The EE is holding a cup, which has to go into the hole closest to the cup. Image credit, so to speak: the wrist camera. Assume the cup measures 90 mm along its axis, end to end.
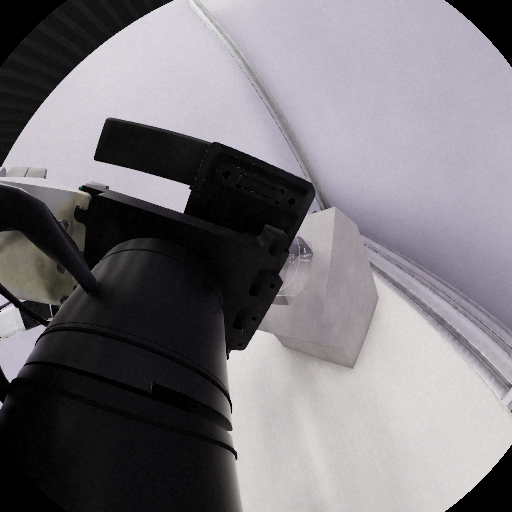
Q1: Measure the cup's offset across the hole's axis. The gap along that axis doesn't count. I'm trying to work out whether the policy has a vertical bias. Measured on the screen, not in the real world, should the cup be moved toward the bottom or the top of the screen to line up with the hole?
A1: Bottom
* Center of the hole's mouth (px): (284,270)
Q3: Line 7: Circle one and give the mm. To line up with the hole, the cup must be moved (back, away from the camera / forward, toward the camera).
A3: Back, away from the camera, 17.3 mm
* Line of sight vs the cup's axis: 51°
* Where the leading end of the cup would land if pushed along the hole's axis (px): (298,266)
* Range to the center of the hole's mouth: 22.2 cm
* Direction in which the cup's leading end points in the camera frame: [0.84, 0.19, 0.50]
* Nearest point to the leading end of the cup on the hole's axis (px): (273,265)
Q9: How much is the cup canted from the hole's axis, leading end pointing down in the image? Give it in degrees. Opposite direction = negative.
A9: -9
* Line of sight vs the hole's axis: 51°
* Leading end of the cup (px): (287,261)
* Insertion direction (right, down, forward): [0.80, 0.33, 0.51]
